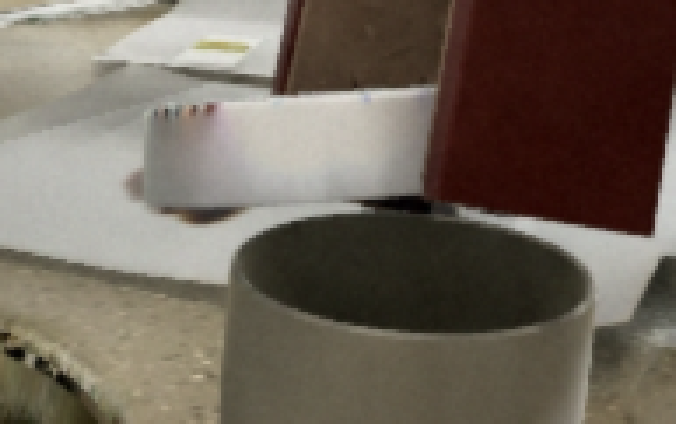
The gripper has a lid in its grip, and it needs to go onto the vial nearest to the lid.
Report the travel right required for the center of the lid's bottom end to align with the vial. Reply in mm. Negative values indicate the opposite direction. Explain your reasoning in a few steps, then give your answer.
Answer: Bottom at (350, 186), vial at (417, 264)
Gap along the axis ≈ 7.1 mm
Pushed straight on, it lands at (344, 251)
Its miss has a component of 73.8 px left
Scale that way ≈ 9.33 px/mm
Offset = 73.8 / 9.33 = 7.9 mm
So: 7.9
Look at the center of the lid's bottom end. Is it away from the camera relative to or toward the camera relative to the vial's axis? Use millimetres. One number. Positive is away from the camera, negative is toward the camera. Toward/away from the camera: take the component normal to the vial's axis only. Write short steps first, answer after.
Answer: Bottom at (350, 186), vial at (417, 264)
Gap along the axis ≈ 7.1 mm
Pushed straight on, it lands at (344, 251)
Its miss has a component of 7.6 px away from the camera
Scale that way ≈ 3.07 px/mm
Offset = 7.6 / 3.07 = 2.5 mm
So: 2.5
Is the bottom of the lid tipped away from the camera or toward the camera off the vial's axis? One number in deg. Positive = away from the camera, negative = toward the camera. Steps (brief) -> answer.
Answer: If it were straight, the lid would be seen about 75° from end-on
It's seen about 87° from end-on
Its top leans 87 - 75 = 12° away from the camera, so its bottom points toward the camera
So: -12
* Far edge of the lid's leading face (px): (361, 175)
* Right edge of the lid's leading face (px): (546, 172)
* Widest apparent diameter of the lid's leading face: 404 px
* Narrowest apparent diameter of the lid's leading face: 25 px
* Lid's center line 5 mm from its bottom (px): (348, 139)
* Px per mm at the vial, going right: 9.4
